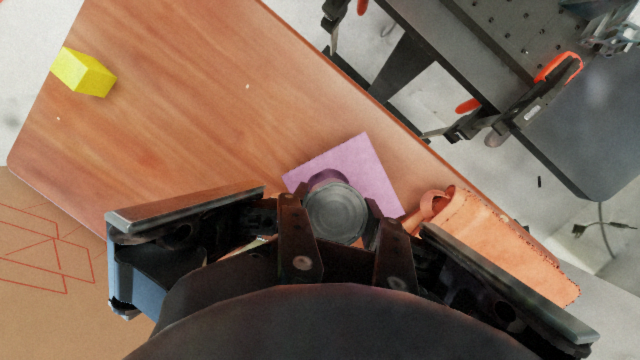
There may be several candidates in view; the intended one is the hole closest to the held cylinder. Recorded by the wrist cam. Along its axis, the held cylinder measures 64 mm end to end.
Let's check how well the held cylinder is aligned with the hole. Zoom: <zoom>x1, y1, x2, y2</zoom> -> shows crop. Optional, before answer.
<zoom>260, 160, 370, 270</zoom>
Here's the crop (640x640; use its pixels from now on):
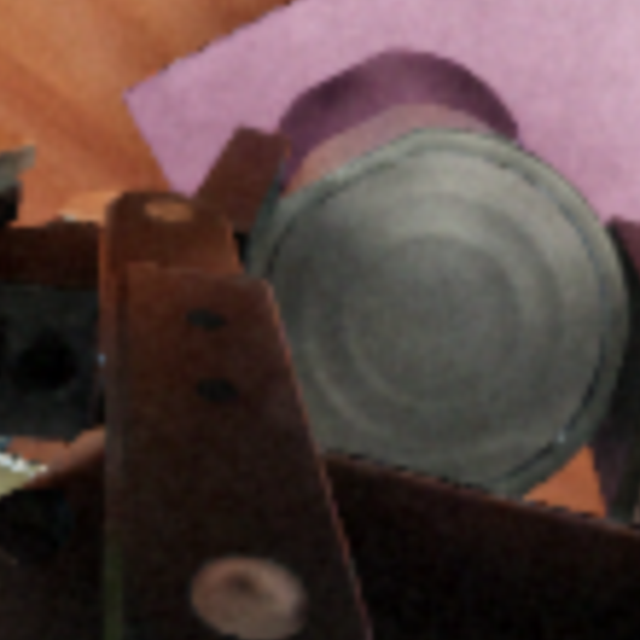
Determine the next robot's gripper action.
Swing the held cylinder's tail end 2° left and 6° down in the image, pivoting on its leading end. Move the held cylinder 2.8 mm left and 7.5 mm up in the image. Then push it straight in.
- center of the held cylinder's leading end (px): (412, 234)
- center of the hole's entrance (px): (396, 179)
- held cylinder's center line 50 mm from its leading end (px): (427, 298)
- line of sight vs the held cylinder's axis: 9°
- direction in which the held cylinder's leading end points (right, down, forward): [0.02, -0.06, 1.00]
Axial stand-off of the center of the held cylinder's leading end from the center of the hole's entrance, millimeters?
Can't tell exactly when looking along the axis: about 0 to 15 mm. A look from the side would help.
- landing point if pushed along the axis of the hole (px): (412, 223)
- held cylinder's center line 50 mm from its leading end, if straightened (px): (412, 343)
